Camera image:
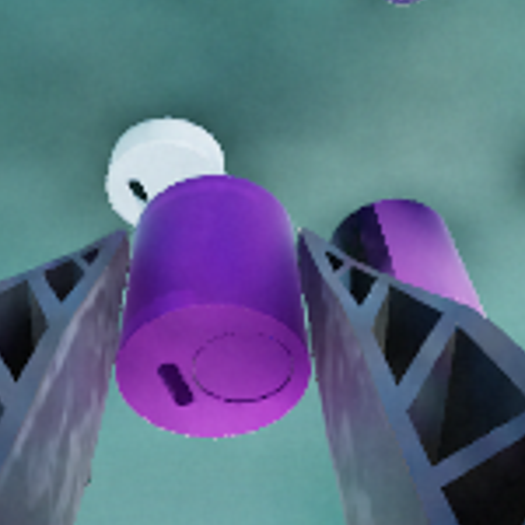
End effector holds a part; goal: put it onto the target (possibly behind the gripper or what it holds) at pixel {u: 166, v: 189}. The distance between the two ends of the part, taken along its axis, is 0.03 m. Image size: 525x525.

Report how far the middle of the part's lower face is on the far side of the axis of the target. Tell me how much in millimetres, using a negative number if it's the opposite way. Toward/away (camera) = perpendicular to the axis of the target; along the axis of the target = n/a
-3

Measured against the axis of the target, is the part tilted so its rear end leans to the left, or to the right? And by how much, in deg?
1.0° left

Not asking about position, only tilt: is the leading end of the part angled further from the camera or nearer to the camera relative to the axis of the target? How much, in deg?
0.2° further
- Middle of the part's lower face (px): x=214, y=238
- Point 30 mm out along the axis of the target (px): x=159, y=298
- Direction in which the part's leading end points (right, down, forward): [-0.05, -0.53, 0.84]
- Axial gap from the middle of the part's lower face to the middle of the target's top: 18 mm
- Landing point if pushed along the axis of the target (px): x=213, y=178
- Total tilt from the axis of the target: 1.0°
